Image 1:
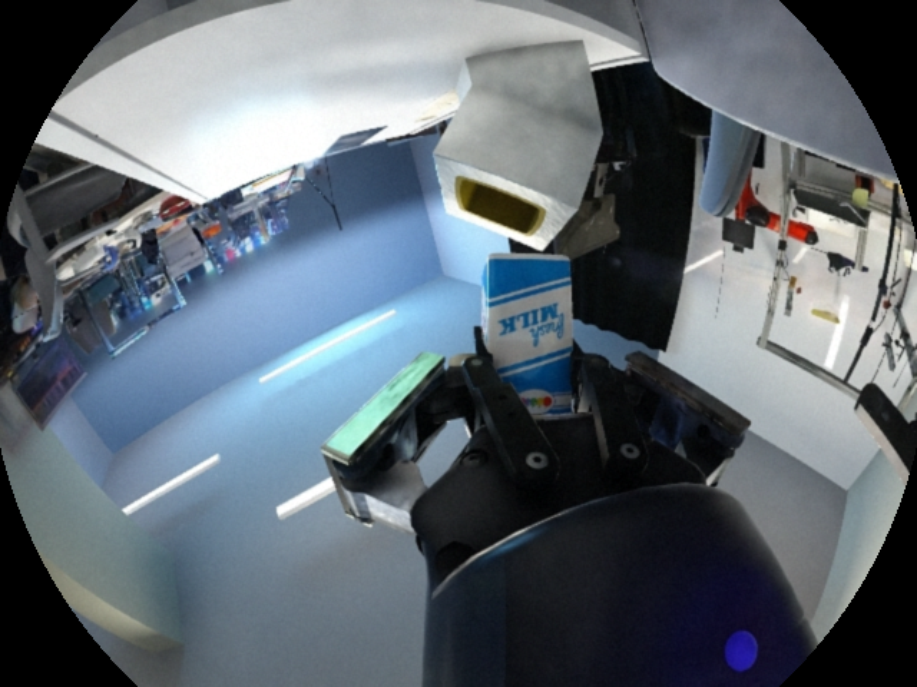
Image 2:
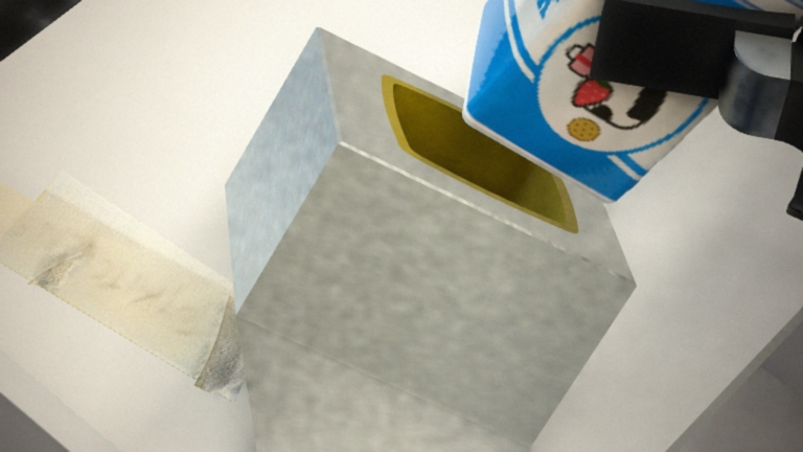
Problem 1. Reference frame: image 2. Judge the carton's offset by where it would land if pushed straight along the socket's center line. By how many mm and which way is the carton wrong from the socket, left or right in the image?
7 mm right
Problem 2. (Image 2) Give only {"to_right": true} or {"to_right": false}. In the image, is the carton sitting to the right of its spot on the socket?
{"to_right": true}
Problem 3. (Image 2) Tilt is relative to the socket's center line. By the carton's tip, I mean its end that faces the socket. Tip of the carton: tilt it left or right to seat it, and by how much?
Right by 10°
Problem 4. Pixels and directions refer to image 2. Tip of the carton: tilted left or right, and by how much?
Left by 10°
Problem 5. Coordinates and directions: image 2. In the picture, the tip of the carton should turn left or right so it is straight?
right
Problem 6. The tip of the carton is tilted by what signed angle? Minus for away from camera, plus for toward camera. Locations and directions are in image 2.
-21°
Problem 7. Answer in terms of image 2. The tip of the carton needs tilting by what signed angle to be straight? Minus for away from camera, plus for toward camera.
+21°
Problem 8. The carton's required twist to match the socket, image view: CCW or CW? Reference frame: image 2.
CCW
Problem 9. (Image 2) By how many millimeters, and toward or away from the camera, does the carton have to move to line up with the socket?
21 mm away from the camera.
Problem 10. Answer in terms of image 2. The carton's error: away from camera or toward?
Toward the camera.
